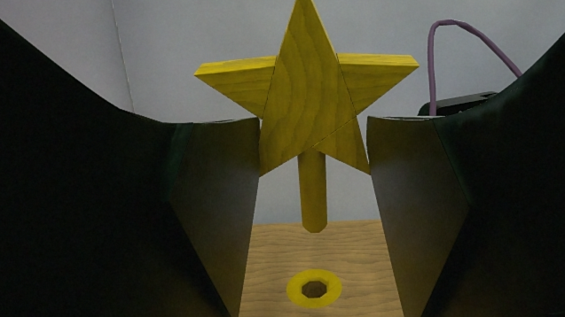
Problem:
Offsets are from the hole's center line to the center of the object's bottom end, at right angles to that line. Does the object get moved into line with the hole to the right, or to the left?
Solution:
left

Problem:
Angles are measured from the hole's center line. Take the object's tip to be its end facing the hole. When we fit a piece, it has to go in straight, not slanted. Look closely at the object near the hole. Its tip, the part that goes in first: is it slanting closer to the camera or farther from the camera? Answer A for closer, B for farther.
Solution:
B

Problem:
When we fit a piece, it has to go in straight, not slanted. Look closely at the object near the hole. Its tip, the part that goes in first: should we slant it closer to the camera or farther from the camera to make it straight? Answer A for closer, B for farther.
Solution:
A

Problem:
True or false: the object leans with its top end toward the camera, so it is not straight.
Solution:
True
